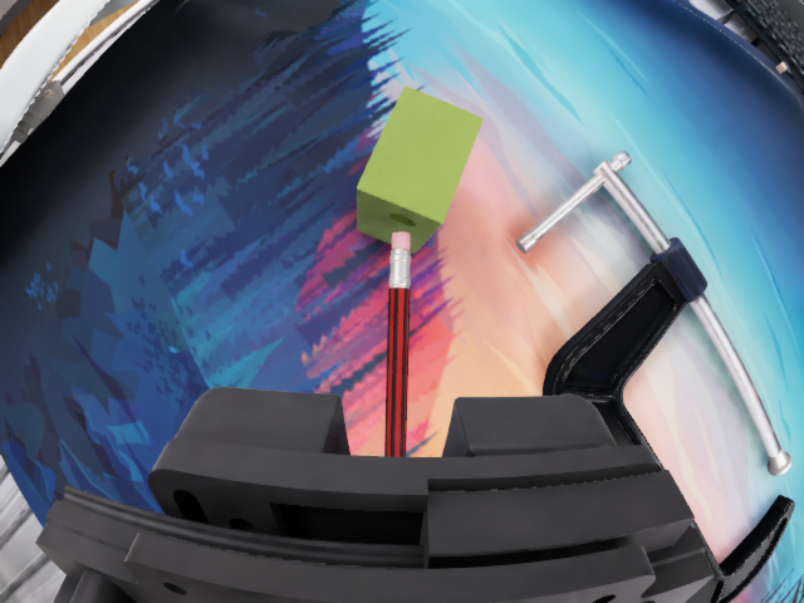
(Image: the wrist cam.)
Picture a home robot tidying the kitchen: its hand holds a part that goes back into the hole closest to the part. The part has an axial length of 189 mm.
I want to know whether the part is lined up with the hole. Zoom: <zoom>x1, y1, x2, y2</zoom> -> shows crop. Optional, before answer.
<zoom>300, 180, 450, 330</zoom>
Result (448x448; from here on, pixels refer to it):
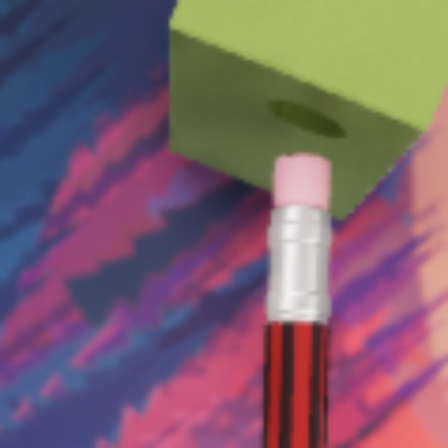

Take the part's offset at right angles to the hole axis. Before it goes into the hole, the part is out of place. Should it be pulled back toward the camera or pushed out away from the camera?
Pushed out

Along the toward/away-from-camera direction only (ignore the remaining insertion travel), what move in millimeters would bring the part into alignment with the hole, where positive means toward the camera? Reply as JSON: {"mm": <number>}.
{"mm": -6}

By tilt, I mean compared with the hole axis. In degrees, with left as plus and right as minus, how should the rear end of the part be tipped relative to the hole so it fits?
+20°

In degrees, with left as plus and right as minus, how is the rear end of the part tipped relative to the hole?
-20°

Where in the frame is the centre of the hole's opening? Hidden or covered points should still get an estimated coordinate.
(306, 119)

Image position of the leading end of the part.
(302, 159)

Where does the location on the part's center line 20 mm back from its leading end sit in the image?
(298, 309)

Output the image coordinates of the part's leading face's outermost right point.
(329, 160)

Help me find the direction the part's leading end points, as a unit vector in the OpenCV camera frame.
[0.03, -1.00, 0.07]

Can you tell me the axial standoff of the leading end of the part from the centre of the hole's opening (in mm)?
7 mm

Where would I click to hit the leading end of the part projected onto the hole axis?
(287, 163)

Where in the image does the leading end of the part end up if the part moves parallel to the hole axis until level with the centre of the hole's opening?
(321, 112)

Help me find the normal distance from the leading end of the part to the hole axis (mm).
6 mm
